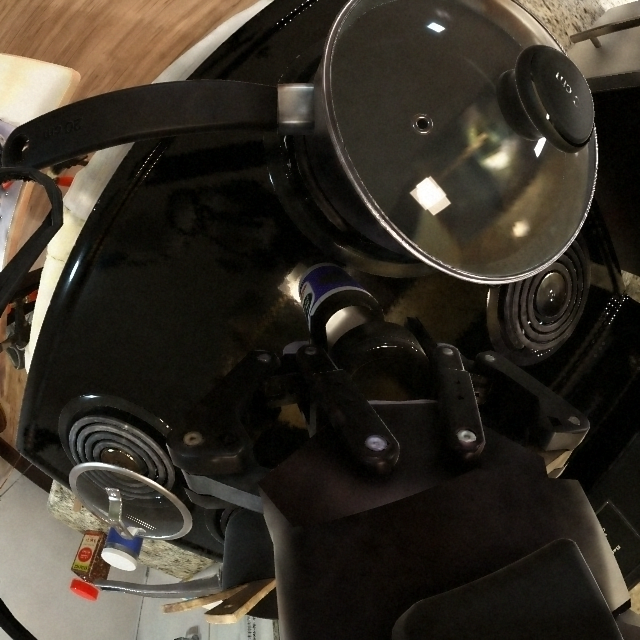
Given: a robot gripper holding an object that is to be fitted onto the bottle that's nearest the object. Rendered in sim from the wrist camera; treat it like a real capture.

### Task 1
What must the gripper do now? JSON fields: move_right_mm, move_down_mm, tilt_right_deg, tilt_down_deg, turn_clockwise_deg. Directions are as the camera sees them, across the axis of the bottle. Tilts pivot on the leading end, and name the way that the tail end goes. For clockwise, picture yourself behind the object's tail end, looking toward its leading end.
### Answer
{"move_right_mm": -1.6, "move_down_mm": 0.1, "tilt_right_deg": 6, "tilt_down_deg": -6, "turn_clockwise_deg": 0}
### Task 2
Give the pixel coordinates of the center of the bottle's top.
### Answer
(353, 334)
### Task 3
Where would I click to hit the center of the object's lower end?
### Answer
(374, 363)
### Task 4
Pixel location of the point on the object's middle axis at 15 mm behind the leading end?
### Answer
(381, 384)
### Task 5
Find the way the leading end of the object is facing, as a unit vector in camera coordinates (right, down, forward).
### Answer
[-0.04, -0.45, 0.89]
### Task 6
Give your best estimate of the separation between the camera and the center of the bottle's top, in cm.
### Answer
17.4 cm
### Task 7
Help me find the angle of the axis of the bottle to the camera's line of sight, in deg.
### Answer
27 degrees
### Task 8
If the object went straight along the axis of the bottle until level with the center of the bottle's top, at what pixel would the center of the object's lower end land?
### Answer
(356, 334)
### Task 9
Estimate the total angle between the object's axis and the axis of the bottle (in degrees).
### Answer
9 degrees
